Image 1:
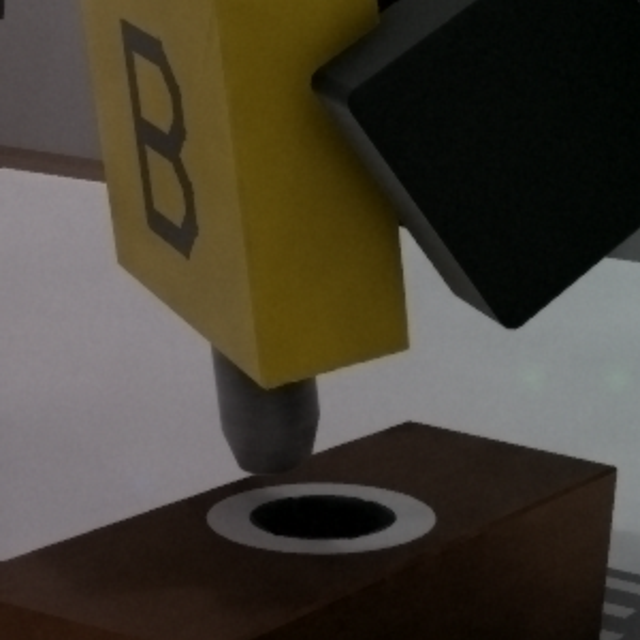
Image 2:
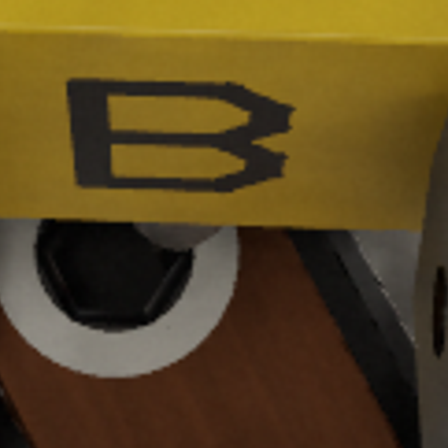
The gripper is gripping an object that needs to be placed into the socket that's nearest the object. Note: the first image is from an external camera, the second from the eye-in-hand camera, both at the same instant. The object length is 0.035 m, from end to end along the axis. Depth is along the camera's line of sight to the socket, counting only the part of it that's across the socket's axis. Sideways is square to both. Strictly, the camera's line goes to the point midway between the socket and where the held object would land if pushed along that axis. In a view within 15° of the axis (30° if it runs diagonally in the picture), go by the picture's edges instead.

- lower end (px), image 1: (275, 461)
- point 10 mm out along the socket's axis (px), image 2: (123, 233)
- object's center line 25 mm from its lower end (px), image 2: (182, 31)
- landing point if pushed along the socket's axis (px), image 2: (174, 218)
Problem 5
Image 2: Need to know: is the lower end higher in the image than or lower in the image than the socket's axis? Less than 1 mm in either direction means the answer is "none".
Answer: higher
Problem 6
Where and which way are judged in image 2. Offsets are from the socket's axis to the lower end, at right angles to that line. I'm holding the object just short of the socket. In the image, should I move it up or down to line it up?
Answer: down
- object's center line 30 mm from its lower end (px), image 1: (223, 19)
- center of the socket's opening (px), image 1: (323, 516)
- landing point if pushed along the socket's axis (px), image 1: (272, 505)
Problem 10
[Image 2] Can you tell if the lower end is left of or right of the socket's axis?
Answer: right
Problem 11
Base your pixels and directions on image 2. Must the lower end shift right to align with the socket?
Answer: no
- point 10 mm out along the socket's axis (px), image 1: (337, 367)
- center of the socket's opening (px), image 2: (115, 252)
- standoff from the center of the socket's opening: 3.0 mm
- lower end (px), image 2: (178, 212)
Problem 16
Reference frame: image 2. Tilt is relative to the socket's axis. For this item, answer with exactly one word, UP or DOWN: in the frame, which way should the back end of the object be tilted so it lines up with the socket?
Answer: DOWN
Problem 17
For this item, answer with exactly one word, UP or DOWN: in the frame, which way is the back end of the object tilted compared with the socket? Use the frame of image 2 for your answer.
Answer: UP
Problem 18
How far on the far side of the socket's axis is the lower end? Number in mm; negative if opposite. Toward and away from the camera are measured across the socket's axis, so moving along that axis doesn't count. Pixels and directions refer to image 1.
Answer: 2.2
